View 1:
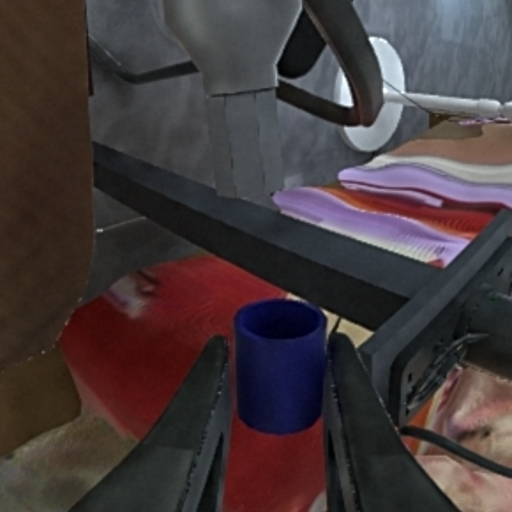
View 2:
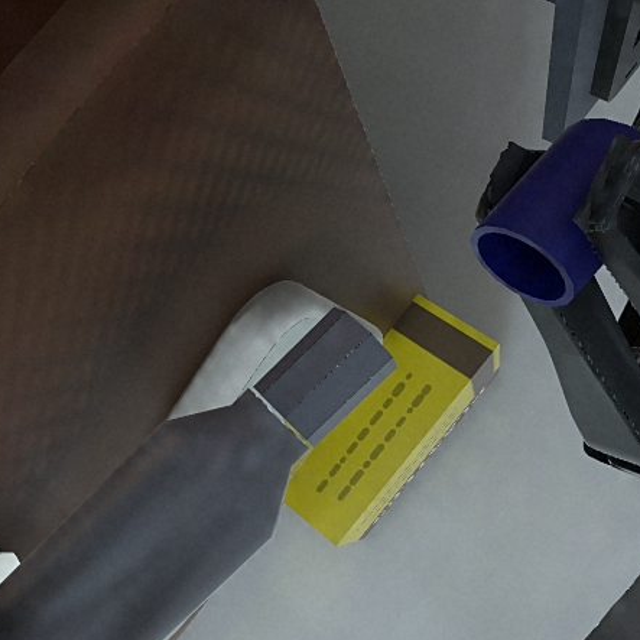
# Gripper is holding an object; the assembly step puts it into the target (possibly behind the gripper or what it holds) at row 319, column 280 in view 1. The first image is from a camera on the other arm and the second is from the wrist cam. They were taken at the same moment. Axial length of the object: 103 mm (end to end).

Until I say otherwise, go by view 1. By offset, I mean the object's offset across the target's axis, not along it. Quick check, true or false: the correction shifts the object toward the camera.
True

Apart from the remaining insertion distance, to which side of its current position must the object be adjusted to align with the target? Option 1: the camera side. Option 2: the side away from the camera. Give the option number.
1

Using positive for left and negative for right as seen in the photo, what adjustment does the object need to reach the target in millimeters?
-5.8 mm

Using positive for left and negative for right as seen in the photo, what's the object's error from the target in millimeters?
+5.8 mm

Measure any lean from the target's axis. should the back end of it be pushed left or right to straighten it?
right
